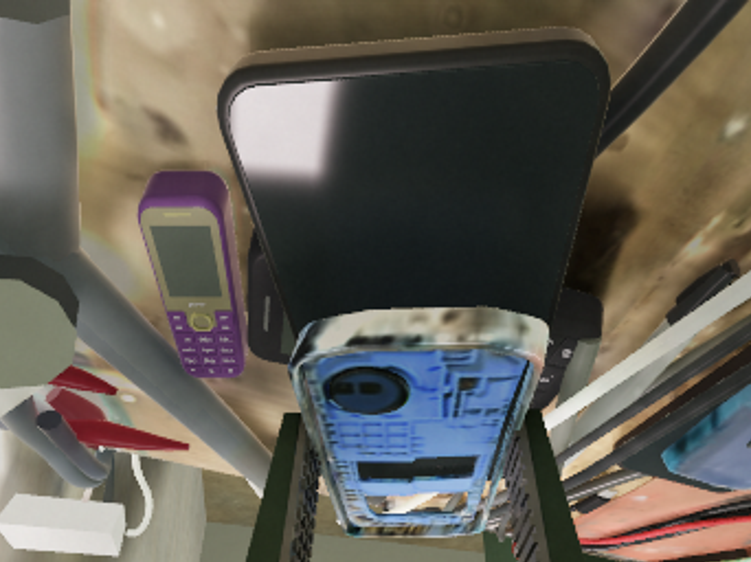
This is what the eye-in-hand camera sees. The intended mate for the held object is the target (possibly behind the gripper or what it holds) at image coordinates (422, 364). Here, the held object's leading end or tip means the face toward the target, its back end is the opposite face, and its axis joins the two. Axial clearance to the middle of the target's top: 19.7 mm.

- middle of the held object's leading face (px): [419, 448]
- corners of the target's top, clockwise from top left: [197, 74], [627, 40], [513, 482], [345, 487]
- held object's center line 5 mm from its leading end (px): [419, 461]
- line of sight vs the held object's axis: 62°
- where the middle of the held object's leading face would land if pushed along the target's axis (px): [418, 399]
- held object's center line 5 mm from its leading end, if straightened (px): [419, 461]
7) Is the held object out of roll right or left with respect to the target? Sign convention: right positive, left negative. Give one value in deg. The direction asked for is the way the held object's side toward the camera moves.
+2
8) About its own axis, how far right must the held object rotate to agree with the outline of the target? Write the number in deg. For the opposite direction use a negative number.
-2
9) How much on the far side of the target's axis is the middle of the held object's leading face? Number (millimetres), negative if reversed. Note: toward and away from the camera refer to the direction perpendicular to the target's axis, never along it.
+18
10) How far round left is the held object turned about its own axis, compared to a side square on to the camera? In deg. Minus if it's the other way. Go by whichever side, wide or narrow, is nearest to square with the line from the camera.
-1
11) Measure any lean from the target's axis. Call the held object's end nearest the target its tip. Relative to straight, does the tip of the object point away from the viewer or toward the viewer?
toward
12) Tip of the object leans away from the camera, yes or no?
No
